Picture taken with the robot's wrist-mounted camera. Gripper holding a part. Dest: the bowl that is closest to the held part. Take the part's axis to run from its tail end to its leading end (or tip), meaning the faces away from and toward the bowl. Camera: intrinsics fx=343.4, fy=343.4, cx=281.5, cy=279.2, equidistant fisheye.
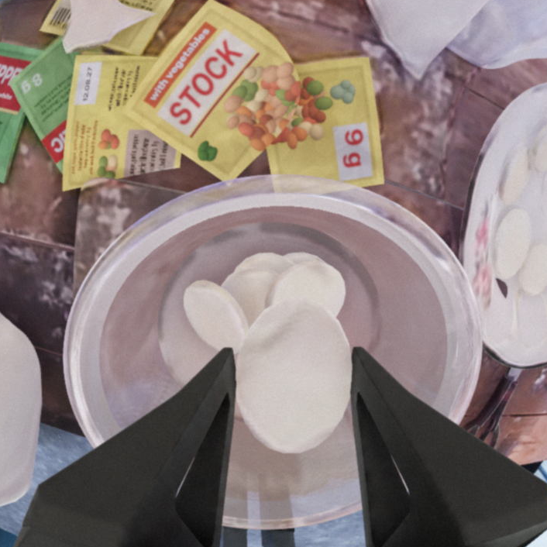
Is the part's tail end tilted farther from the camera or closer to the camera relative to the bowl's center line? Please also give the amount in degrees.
Closer, 6.2°

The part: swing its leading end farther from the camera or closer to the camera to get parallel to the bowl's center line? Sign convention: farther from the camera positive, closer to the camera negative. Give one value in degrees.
-6.2

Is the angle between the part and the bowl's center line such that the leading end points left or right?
Right

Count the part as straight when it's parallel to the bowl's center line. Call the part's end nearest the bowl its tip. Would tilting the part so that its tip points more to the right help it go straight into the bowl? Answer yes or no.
no

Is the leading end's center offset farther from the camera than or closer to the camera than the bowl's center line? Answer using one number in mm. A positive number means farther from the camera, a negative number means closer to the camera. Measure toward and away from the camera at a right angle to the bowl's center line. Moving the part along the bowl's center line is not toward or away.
-20.7

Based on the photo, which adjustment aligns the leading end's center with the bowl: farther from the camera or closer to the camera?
Farther
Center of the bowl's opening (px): (282, 416)
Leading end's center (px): (293, 380)
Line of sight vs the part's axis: 30.9°
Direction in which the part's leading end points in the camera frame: [0.10, -0.24, 0.97]
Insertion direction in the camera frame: [-0.09, -0.32, 0.94]
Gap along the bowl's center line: 5.5 mm
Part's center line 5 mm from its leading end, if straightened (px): (295, 388)
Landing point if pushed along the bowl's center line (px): (291, 371)
